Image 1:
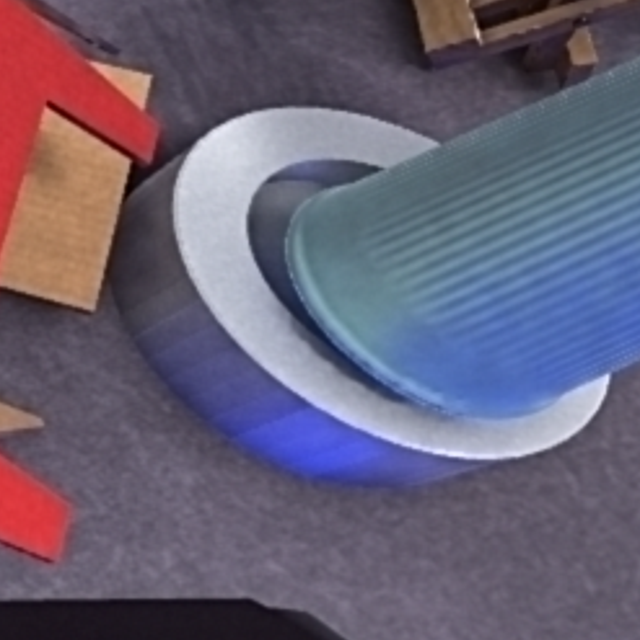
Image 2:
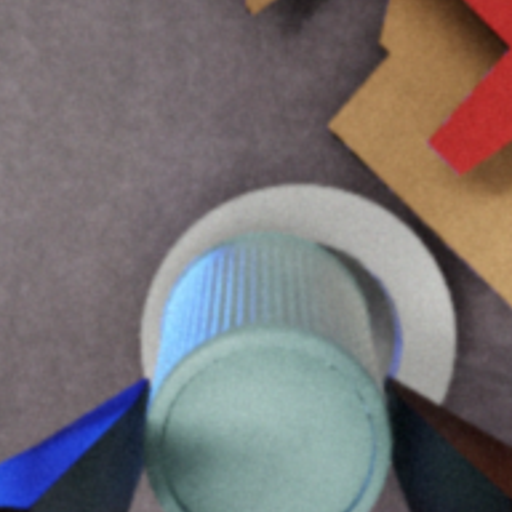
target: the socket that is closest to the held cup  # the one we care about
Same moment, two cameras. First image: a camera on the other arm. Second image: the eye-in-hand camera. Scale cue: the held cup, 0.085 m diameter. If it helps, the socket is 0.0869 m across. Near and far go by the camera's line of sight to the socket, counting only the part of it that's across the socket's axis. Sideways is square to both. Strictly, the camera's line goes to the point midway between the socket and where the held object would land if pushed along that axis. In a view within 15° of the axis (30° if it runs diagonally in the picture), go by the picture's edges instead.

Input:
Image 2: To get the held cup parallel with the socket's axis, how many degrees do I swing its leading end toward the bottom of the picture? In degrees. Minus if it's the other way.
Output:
4

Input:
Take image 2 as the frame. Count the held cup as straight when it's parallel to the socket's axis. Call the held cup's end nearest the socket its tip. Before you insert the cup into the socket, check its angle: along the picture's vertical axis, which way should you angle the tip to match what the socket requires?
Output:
Down

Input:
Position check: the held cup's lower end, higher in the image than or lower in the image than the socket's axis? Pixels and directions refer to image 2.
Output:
higher

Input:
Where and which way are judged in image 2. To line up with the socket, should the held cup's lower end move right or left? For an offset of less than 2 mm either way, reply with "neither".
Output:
right

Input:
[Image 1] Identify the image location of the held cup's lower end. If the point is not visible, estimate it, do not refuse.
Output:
(419, 298)

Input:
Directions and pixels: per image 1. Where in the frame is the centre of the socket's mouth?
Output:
(386, 266)

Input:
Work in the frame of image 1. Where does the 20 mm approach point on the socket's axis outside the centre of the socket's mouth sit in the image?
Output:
(450, 234)

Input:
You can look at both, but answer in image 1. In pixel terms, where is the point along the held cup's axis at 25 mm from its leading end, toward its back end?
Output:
(510, 257)

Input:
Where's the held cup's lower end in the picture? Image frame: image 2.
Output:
(266, 336)

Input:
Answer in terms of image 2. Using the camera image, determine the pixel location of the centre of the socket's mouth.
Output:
(300, 345)

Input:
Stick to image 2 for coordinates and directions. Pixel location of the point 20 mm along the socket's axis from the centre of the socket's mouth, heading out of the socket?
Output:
(303, 355)

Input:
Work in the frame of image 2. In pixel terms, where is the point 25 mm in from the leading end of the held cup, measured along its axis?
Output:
(267, 352)

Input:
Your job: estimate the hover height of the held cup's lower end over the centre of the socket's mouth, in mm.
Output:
5.2

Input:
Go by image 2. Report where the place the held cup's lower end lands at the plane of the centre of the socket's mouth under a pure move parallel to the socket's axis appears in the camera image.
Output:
(266, 334)

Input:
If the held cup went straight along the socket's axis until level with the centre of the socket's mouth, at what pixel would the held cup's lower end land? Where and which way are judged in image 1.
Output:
(403, 305)
